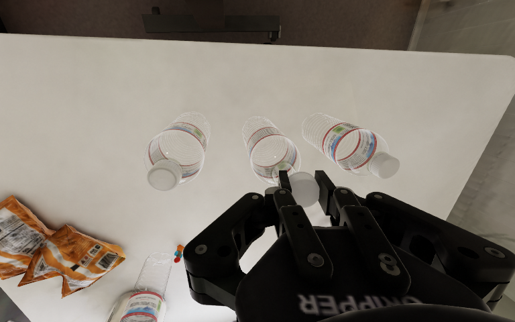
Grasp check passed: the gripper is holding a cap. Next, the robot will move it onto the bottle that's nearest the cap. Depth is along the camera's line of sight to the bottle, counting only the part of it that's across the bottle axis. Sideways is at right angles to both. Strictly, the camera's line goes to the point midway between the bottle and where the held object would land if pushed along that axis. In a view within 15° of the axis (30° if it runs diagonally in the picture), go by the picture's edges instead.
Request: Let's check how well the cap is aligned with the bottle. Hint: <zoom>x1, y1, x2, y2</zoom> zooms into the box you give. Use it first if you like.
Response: <zoom>240, 130, 340, 230</zoom>
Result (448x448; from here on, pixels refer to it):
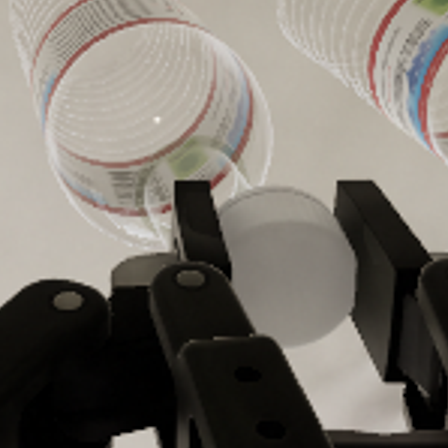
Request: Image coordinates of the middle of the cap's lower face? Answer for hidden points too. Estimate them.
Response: (270,250)
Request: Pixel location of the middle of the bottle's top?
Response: (192,191)
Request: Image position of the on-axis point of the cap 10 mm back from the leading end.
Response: (279,274)
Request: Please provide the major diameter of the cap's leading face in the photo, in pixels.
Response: 145
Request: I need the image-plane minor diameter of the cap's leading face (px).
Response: 124
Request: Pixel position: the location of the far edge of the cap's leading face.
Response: (303,303)
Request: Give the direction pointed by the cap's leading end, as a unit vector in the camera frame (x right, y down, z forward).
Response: [0.04, -0.33, 0.94]
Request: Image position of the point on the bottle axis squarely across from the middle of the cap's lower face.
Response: (254,291)
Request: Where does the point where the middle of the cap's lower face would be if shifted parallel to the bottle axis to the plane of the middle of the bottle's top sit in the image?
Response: (204,156)
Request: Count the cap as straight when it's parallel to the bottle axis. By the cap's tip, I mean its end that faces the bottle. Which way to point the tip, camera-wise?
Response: Toward the camera.
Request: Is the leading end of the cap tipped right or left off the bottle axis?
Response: right
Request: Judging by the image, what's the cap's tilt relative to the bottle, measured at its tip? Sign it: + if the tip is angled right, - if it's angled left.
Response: 7.0°
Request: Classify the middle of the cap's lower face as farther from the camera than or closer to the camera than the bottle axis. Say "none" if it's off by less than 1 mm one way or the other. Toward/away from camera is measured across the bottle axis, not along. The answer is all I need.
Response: closer
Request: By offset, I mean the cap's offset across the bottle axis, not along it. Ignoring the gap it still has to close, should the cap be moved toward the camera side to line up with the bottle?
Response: No
